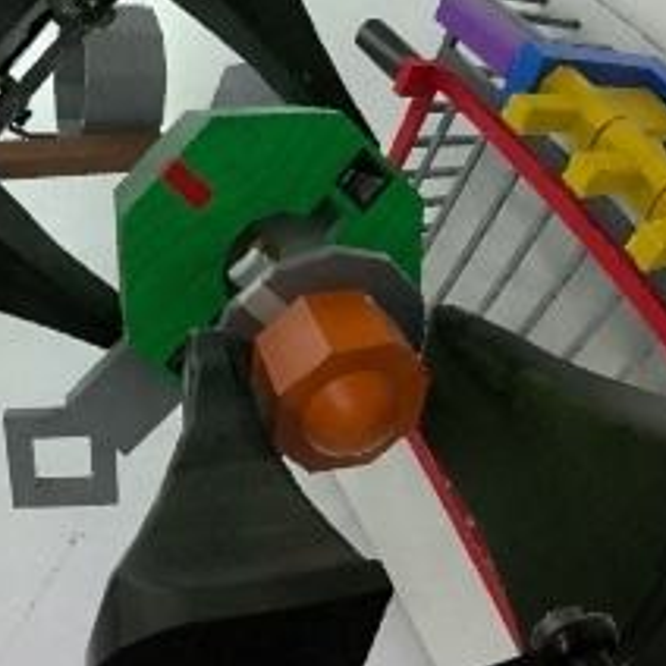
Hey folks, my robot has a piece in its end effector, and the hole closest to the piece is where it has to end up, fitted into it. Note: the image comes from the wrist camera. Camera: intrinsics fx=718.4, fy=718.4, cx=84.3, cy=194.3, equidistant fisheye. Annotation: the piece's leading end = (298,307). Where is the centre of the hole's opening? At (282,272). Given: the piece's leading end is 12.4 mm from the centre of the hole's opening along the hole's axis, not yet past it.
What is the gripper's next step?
Swing the piece's tail end 15 deg toward the top of the picture, pivoting on its leading end. Shift the piece 4.0 mm toward the top of the picture. Then slide it straight in.
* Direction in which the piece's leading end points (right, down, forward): [-0.03, -0.40, 0.92]
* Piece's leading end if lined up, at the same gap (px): (299,287)
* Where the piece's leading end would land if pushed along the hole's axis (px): (281,290)
